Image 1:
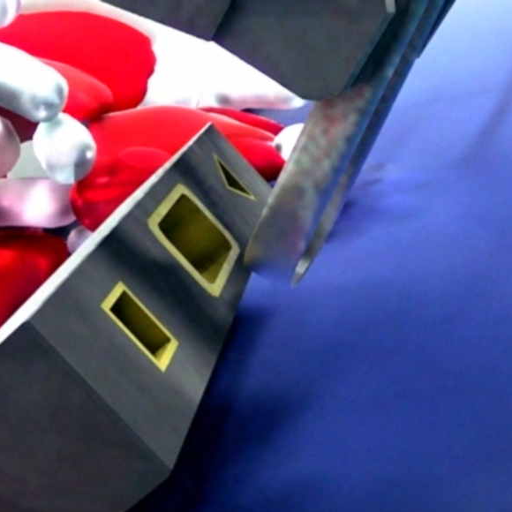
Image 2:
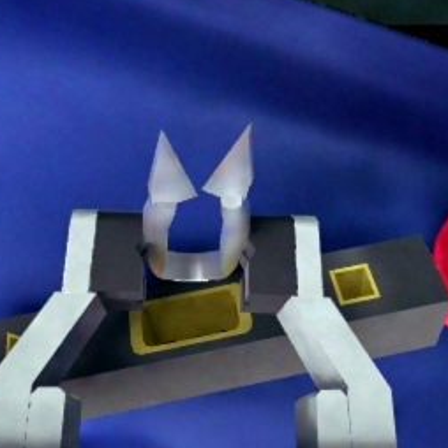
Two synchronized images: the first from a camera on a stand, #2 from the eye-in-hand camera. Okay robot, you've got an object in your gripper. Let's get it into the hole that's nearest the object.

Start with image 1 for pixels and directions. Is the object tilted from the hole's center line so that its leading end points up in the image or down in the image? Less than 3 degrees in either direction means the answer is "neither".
down

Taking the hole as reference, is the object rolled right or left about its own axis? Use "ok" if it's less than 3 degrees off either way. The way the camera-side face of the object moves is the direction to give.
left

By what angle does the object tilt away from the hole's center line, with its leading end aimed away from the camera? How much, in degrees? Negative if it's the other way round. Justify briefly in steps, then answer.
If it were straight, the object would be seen about 76° from end-on
It's seen about 69° from end-on
Its rear end leans 76 - 69 = 7° toward the camera, so its leading end points away from the camera
Answer: 7

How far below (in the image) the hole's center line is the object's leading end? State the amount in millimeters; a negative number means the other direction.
12.7

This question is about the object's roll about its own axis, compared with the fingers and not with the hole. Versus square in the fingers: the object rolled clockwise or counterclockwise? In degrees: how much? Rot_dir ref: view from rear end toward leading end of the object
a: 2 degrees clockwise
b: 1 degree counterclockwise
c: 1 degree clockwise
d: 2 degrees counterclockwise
d
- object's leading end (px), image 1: [271, 277]
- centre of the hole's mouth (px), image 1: [197, 236]
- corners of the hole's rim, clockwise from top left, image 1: [183, 190], [233, 244], [212, 287], [155, 226]
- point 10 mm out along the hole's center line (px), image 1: [242, 195]
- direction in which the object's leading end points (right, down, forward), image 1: [-0.37, 0.83, 0.43]
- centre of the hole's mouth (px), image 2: [189, 317]
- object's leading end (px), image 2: [191, 267]
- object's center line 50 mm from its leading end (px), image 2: [196, 223]
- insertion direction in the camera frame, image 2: [0.09, 0.64, 0.77]
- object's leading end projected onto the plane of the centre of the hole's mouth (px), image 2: [194, 277]
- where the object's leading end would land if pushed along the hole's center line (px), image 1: [247, 298]
